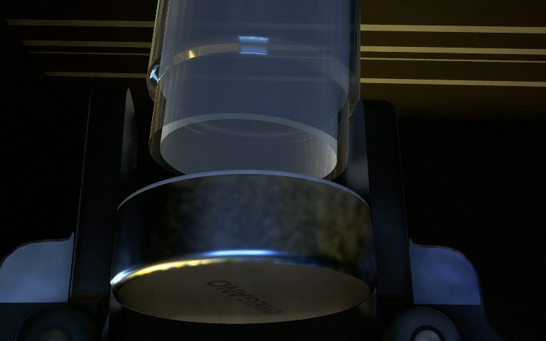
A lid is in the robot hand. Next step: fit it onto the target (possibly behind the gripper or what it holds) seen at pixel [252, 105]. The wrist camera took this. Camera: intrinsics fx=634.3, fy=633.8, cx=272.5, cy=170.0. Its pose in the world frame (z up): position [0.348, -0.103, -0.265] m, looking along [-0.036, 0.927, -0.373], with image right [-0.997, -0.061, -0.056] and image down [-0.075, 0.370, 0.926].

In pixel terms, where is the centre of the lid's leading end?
(244, 221)
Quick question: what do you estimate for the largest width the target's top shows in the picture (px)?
208
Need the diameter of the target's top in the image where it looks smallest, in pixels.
97
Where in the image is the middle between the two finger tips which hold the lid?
(244, 107)
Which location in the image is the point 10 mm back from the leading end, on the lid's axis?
(244, 277)
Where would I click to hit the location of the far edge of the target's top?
(249, 146)
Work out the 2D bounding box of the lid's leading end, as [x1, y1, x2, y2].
[115, 168, 371, 258]
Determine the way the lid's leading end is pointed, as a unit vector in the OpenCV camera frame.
[-0.03, -0.91, 0.42]
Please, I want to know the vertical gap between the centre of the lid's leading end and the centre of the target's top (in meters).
0.0274
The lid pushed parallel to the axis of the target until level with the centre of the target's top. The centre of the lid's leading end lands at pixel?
(254, 85)
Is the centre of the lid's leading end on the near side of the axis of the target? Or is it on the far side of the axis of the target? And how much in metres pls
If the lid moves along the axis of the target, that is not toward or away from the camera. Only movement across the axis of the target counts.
0.0082 m to the near side
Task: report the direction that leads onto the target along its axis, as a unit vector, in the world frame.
[0.00, 0.00, -1.00]
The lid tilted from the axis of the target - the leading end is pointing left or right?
Left
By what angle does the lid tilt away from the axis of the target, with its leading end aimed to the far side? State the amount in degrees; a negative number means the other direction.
3
